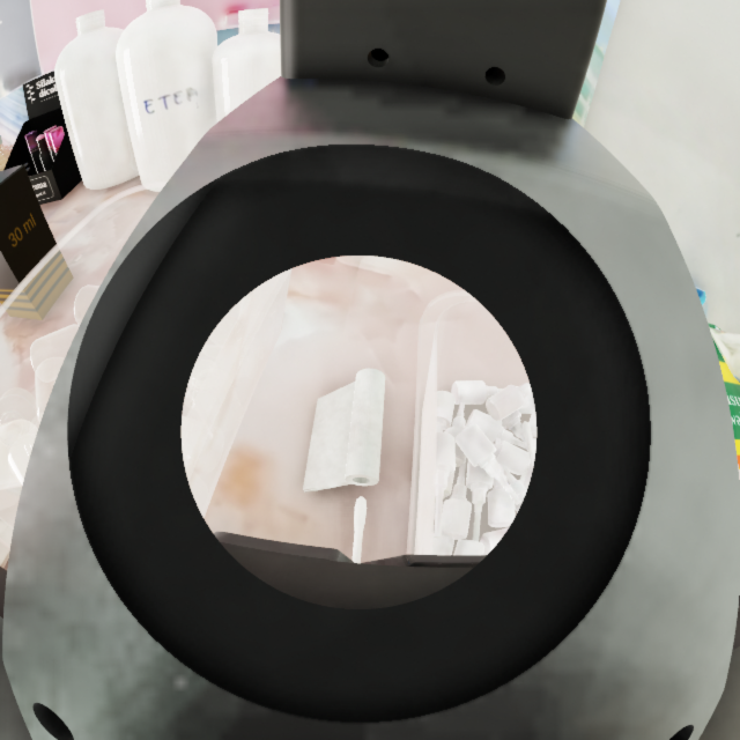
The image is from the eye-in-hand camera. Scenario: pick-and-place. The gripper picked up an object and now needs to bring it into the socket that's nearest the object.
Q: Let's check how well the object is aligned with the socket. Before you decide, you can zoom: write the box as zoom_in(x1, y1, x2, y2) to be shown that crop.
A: zoom_in(290, 450, 440, 600)
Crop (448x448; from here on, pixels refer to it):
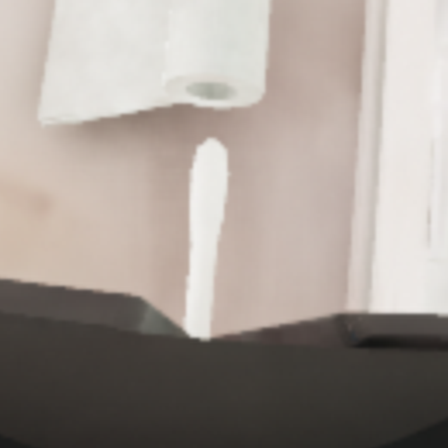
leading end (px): (212, 140)
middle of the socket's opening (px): (212, 91)
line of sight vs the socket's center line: 70.6°
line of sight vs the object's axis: 73.2°
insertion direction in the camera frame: [0.07, -0.80, 0.59]
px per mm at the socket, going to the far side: 2.6
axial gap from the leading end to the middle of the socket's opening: 8.0 mm
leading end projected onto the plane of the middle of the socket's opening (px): (218, 78)
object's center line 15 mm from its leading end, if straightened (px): (202, 262)

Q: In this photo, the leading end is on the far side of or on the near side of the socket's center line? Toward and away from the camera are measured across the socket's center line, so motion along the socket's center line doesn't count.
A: near side

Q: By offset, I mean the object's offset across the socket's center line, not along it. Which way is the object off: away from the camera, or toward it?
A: toward

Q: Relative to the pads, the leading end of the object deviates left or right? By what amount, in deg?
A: 0.2° left
